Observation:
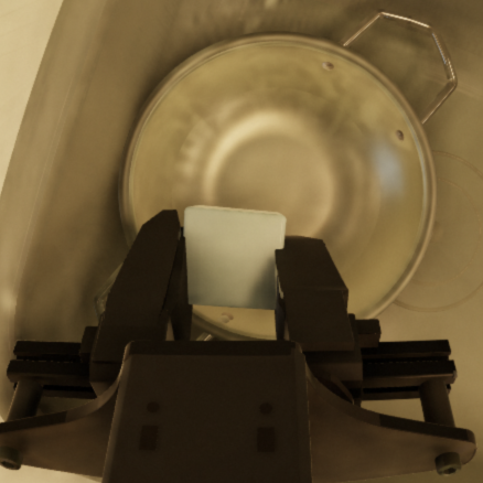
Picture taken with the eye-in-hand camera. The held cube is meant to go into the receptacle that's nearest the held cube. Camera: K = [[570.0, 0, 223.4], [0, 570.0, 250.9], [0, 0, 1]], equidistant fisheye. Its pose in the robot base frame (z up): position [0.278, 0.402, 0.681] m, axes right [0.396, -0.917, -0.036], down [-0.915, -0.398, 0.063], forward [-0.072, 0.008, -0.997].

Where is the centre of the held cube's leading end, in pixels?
(236,248)

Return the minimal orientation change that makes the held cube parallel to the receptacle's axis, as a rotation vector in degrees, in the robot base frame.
[0, 3, 0]

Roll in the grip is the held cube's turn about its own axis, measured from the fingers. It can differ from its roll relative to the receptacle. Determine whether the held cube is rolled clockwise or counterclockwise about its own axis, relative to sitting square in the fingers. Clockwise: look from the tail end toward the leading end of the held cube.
Clockwise

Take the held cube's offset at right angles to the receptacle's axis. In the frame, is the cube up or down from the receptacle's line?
It's down from the line in the frame.

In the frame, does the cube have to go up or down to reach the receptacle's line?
It has to go up in the frame.

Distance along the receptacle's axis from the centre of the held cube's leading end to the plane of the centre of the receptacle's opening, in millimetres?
Can't tell exactly from nearly end-on: probably 0 to 11 mm. A look from the side would help.

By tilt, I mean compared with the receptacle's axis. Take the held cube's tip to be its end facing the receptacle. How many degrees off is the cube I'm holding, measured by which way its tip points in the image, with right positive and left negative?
2°

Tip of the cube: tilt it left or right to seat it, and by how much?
Left by 2°

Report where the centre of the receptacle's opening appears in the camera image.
(279,188)

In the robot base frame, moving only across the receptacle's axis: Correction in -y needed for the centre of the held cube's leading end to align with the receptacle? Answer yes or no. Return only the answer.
Yes

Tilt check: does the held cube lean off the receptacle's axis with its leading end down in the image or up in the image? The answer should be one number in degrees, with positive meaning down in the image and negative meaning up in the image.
-3

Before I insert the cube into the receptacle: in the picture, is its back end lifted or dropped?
Dropped

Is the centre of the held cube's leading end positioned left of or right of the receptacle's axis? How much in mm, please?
Left, 12.9 mm

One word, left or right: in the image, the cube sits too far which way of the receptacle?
left

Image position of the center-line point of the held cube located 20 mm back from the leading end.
(232,257)

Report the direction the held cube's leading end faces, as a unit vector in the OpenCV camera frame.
[0.06, -0.12, 0.99]

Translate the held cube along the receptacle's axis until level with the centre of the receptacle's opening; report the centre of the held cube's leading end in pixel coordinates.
(236,247)

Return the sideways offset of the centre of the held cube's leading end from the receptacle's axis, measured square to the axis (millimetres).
21.9 mm
